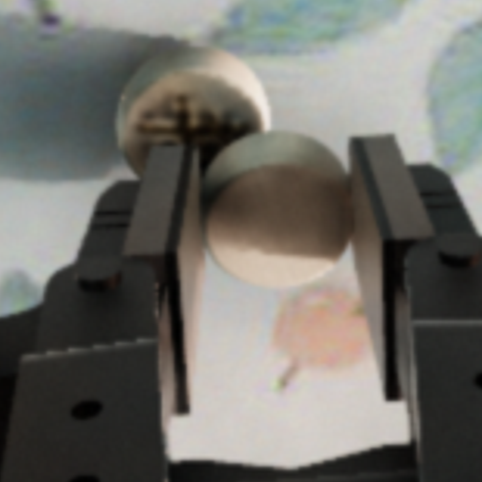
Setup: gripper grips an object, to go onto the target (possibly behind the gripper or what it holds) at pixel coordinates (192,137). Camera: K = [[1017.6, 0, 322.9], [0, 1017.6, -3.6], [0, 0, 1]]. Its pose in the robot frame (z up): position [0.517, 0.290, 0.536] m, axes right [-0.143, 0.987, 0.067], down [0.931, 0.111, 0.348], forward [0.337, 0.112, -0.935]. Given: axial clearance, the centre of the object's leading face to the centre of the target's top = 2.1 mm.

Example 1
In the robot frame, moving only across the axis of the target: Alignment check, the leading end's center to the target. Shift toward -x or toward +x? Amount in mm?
-x, 7.1 mm
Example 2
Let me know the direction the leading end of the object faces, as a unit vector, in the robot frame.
[-0.06, -0.01, -1.00]
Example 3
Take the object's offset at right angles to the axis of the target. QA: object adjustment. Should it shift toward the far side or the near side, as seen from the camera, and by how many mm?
Near side, 8.3 mm
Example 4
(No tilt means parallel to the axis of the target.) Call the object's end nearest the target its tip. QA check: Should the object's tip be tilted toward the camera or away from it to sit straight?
The tip should be tilted 3.6° away from the camera.
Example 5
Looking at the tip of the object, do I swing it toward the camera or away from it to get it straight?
Away
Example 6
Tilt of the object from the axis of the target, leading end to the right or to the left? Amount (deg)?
left, 0.4 deg
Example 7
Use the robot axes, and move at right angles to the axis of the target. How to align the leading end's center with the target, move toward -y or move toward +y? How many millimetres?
-y, 14.3 mm
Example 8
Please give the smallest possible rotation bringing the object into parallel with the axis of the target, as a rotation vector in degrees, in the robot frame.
[1, -4, 0]
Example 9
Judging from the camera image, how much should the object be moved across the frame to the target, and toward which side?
13.6 mm toward the left
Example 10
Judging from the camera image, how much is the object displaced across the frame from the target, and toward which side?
13.6 mm toward the right
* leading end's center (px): [275, 190]
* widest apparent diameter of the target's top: 150 px
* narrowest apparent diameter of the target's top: 132 px
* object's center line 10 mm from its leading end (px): [277, 228]
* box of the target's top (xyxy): [117, 69, 267, 201]
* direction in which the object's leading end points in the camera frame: [-0.07, -0.41, 0.91]
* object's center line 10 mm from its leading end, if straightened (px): [277, 225]
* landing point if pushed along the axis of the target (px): [275, 183]
